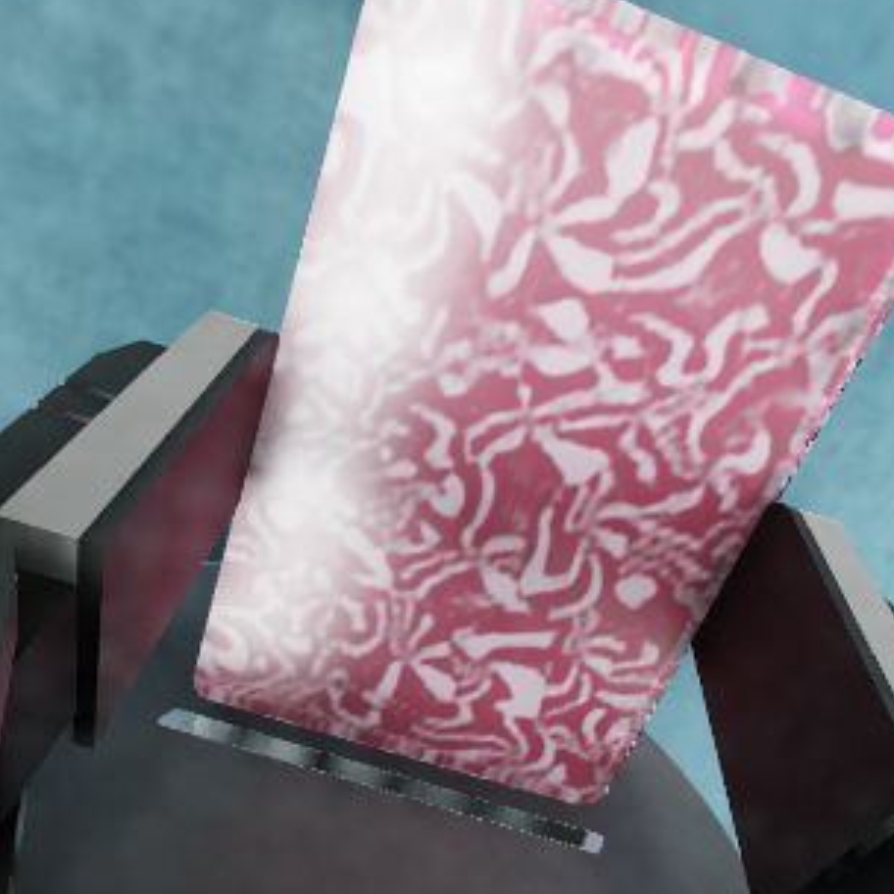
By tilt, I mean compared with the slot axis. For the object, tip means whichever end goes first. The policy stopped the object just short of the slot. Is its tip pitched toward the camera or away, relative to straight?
Its tip is pitched away from the camera.

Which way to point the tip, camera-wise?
Toward the camera.

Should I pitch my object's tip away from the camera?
No.
